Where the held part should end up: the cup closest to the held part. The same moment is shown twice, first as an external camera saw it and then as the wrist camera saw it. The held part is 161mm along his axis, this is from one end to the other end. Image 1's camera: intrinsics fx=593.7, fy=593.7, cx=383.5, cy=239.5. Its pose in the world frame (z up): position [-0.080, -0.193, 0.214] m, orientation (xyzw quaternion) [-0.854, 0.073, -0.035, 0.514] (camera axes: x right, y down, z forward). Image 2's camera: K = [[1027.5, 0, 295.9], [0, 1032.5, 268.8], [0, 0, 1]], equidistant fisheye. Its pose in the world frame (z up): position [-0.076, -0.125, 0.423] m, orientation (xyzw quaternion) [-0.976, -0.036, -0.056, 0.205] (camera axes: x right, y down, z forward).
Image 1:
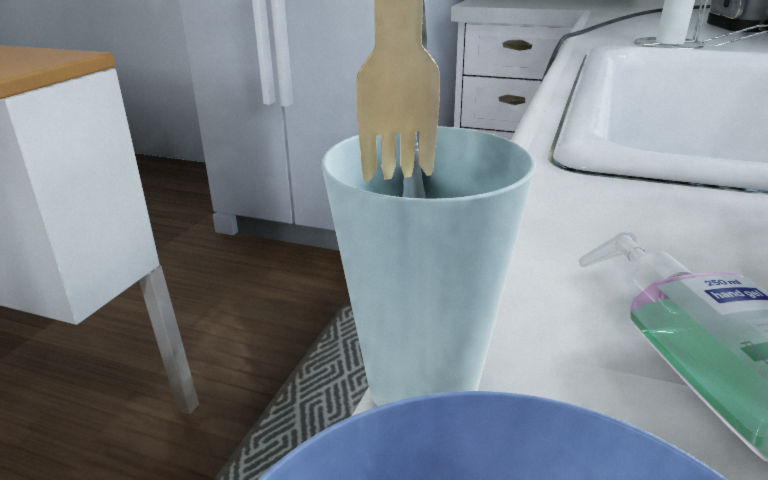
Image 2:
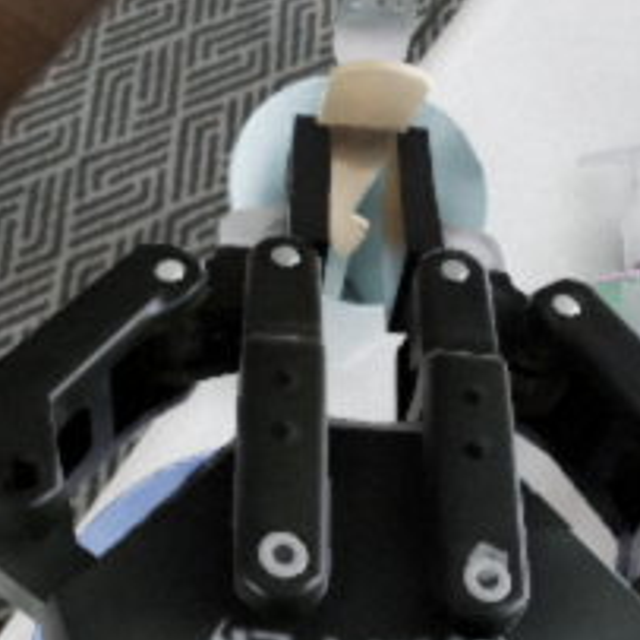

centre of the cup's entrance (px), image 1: (427, 157)
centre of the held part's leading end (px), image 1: (397, 177)
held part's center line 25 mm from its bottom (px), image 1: (398, 119)
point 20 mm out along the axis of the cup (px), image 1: (428, 110)
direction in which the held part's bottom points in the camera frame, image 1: [0.01, 0.74, 0.67]
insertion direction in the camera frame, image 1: [0.01, 0.88, 0.47]
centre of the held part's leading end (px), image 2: (306, 249)
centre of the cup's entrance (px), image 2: (362, 184)
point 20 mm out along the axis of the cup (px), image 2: (373, 154)
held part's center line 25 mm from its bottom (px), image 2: (314, 233)
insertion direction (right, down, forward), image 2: [-0.12, 0.40, 0.91]
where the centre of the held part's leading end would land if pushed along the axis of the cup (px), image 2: (305, 253)
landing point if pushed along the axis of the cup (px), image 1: (397, 184)
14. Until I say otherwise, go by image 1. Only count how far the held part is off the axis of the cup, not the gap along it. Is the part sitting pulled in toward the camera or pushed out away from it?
Pulled in toward the camera, 30 mm.
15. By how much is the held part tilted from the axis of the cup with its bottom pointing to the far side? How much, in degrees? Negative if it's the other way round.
14
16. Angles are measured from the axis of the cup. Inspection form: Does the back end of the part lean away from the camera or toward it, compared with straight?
The back end leans 14° toward the camera.
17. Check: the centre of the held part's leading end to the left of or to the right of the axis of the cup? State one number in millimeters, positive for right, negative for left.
-12
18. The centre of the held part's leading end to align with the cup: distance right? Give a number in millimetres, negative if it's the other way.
12
